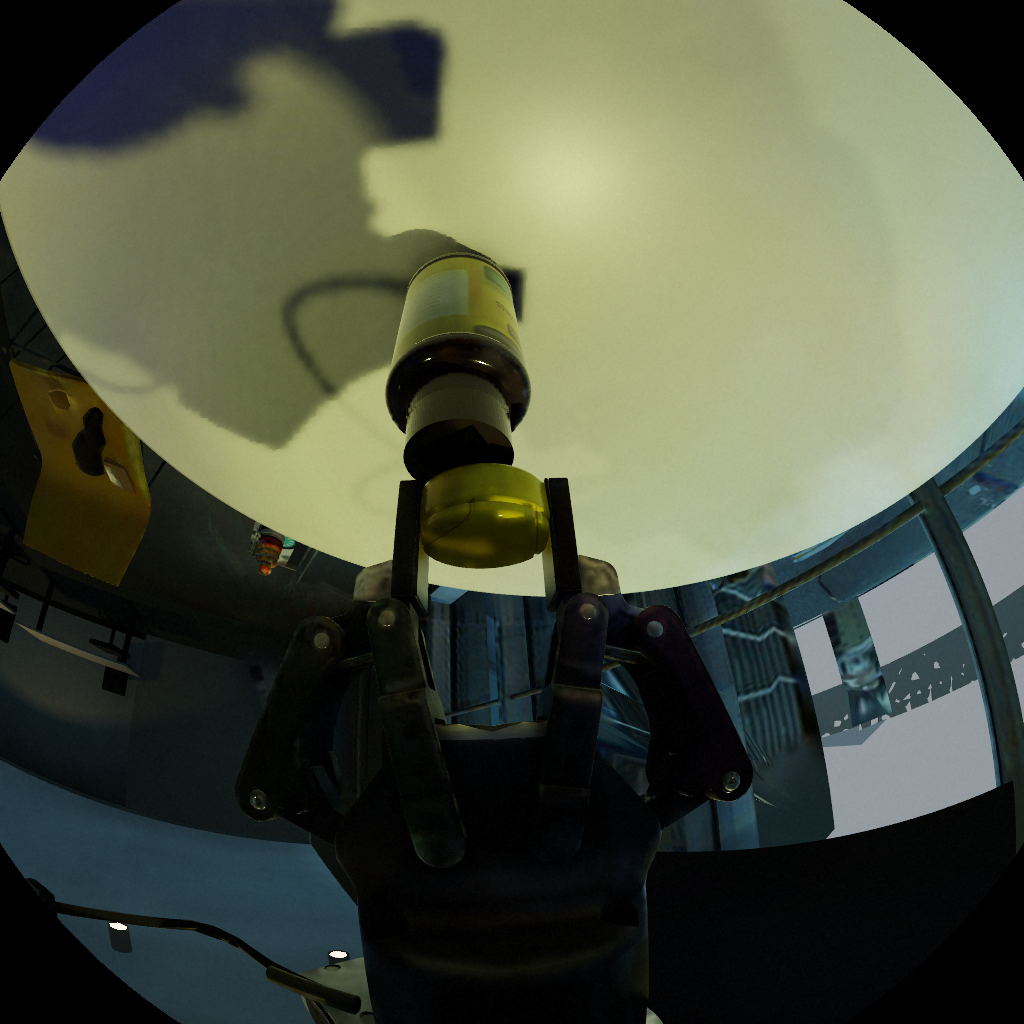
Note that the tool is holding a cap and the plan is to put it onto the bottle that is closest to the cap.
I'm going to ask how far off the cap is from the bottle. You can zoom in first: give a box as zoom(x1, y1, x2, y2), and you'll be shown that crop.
zoom(390, 350, 630, 590)
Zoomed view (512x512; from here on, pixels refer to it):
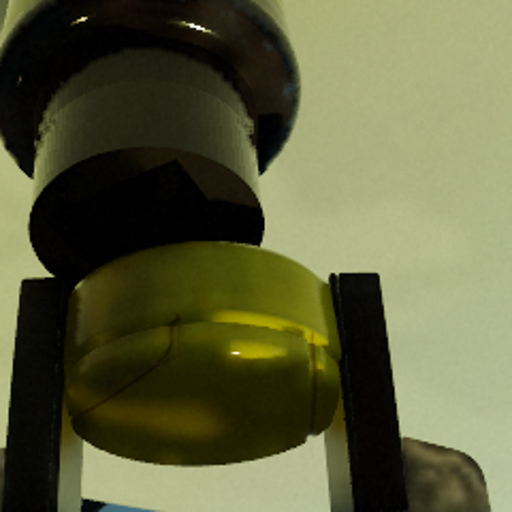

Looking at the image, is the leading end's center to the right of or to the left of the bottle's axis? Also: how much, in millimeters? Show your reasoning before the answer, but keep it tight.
Leading end at x=200, y=320, bottle at x=146, y=234
Gap along the axis ≈ 4.9 mm
Pushed straight on, it lands at x=198, y=294
Its miss has a component of 50.7 px to the right
Scale that way ≈ 6.89 px/mm
Offset = 50.7 / 6.89 = 7.4 mm
Answer: 7.4 mm right

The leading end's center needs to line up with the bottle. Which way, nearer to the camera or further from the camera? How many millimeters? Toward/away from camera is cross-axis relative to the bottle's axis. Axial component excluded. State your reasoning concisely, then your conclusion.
Leading end at x=200, y=320, bottle at x=146, y=234
Gap along the axis ≈ 4.9 mm
Pushed straight on, it lands at x=198, y=294
Its miss has a component of 60.9 px further from the camera
Scale that way ≈ 4.37 px/mm
Offset = 60.9 / 4.37 = 13.9 mm
Answer: 13.9 mm nearer

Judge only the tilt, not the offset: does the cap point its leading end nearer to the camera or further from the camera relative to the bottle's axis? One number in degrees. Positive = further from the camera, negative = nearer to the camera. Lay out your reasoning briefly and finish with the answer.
If it were straight, the cap would be seen about 54° from end-on
It's seen about 60° from end-on
Its rear end leans 60 - 54 = 6° further from the camera, so its leading end points nearer to the camera
Answer: -6
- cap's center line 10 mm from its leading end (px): x=202, y=380
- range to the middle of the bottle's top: 12.5 cm
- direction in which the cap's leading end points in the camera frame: [-0.07, -0.88, 0.48]
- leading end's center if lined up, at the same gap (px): x=146, y=261
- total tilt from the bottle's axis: 5 deg
